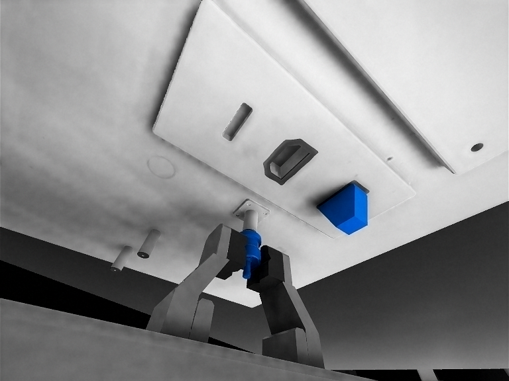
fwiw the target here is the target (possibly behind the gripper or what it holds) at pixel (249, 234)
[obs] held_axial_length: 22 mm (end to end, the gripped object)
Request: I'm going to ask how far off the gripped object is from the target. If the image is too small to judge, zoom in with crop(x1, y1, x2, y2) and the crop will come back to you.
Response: crop(210, 210, 310, 310)
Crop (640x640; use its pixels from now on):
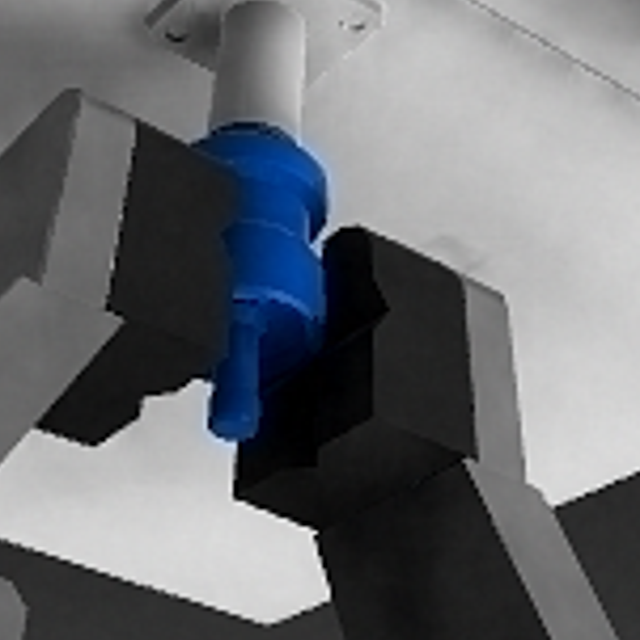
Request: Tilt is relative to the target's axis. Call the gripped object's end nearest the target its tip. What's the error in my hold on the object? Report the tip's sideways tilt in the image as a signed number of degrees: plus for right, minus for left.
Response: -2.8°
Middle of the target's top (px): (251, 156)
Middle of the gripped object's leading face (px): (243, 184)
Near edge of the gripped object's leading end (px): (248, 127)
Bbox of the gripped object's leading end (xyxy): [159, 127, 328, 236]
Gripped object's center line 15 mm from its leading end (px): (236, 341)
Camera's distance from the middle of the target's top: 11.0 cm
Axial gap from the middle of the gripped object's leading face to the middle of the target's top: 3.1 mm
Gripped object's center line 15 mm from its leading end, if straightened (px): (226, 348)
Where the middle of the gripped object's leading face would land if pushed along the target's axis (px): (246, 155)
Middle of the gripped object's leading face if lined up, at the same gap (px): (248, 185)
